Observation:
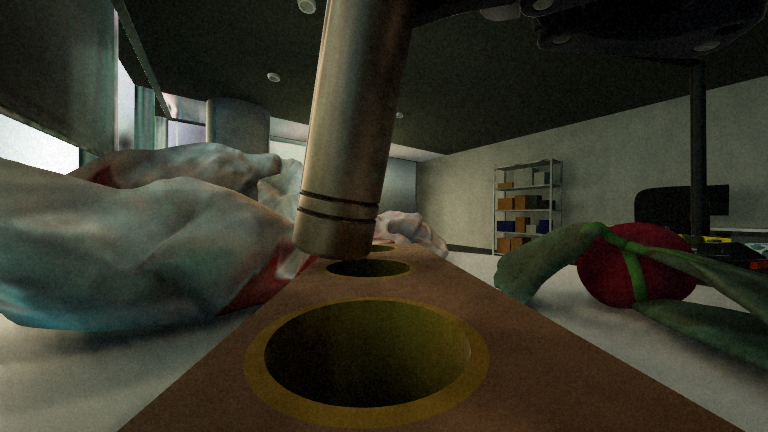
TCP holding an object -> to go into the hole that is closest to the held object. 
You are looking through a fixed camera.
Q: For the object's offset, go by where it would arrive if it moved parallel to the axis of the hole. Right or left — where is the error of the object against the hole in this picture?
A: Left

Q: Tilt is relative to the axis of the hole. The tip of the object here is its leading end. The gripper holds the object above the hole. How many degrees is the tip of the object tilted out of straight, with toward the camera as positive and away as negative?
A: -8.4°

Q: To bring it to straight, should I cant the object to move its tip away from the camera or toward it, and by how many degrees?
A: Tip toward the camera, 8.4°

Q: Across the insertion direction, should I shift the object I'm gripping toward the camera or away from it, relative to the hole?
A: I should shift it toward the camera.

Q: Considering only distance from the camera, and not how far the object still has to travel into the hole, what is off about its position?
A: It is too far from the camera

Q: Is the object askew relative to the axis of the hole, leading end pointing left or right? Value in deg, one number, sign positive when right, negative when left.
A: -9.1

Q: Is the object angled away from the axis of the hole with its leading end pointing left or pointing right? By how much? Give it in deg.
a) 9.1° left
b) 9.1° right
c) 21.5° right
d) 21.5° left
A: a
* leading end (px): [332, 247]
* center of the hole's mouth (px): [368, 266]
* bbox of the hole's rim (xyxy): [326, 259, 410, 277]
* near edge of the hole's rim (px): [372, 277]
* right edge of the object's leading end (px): [370, 253]
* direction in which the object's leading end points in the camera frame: [-0.19, 0.97, 0.12]
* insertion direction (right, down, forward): [-0.01, 1.00, 0.00]
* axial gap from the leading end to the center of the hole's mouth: 5.4 mm
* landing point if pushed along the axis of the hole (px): [332, 263]
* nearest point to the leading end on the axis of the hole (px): [369, 249]
